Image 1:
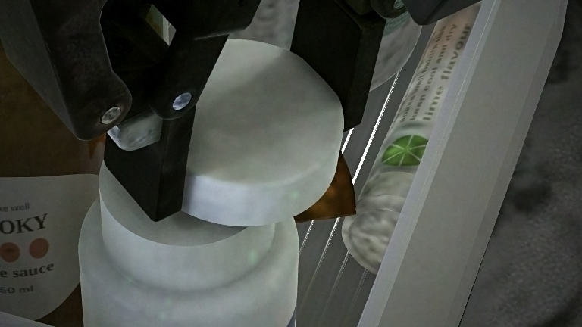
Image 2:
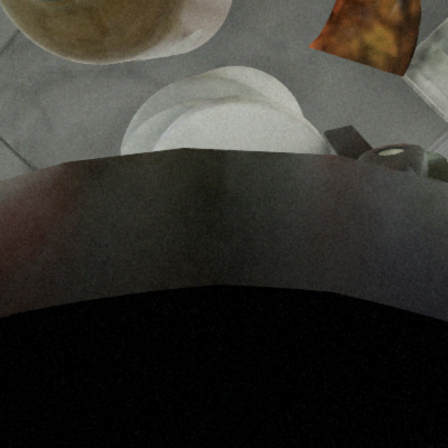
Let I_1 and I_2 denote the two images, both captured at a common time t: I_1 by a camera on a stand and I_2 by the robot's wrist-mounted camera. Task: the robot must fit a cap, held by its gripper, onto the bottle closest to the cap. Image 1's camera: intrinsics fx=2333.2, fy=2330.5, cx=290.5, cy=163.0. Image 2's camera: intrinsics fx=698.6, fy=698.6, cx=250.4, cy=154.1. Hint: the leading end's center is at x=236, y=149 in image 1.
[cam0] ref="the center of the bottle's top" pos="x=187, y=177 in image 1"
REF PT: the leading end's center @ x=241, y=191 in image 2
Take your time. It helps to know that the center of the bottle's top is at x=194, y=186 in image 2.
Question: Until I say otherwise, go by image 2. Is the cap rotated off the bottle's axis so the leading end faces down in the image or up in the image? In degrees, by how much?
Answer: up, 1°
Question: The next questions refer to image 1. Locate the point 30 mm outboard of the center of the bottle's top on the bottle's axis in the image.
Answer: x=184, y=88
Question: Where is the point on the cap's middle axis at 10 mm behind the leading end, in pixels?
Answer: x=240, y=120
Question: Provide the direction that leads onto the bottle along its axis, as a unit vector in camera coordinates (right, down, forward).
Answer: [-0.02, 0.65, 0.76]
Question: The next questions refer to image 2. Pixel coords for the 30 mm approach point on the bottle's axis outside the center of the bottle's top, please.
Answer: x=168, y=216
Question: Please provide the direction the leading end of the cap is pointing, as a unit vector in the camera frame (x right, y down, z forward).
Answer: [0.00, -0.19, 0.98]
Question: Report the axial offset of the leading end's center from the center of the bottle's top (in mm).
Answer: 3.8 mm
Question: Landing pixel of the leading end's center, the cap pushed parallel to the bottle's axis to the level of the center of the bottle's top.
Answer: x=243, y=187
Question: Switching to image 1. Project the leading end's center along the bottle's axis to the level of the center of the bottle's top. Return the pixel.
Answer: x=236, y=160
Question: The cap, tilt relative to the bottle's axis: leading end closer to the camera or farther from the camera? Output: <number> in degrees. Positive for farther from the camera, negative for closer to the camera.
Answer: -1
